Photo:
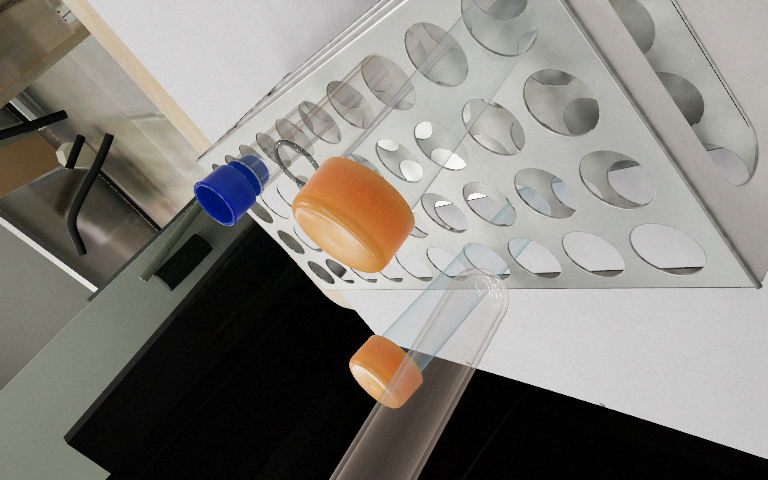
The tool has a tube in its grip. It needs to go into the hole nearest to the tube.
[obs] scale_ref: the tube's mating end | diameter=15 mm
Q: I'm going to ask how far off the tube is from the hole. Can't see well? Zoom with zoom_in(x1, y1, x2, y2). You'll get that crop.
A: zoom_in(320, 50, 720, 450)
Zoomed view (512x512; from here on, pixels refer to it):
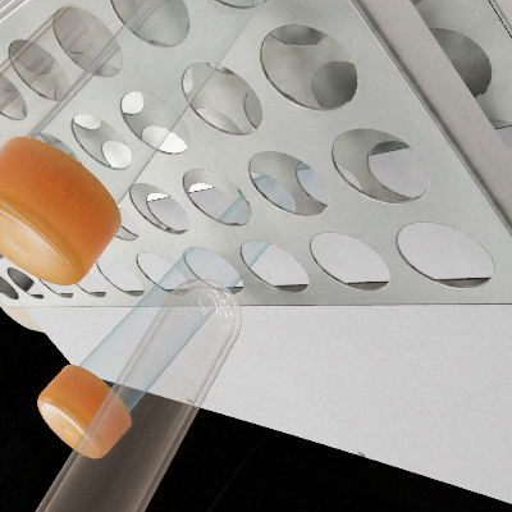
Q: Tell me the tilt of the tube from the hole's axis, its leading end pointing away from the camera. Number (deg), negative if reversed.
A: 8
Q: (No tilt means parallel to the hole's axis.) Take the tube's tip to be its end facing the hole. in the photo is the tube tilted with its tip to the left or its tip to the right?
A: left
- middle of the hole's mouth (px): [287, 184]
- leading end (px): [217, 290]
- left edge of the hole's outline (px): [250, 161]
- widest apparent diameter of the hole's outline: 89 px
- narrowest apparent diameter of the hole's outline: 51 px
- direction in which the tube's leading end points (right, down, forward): [0.50, -0.69, 0.52]
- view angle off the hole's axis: 55°
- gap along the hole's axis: 29.9 mm
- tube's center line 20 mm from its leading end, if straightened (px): [163, 371]
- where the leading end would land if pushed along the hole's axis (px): [289, 183]
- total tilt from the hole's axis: 8°
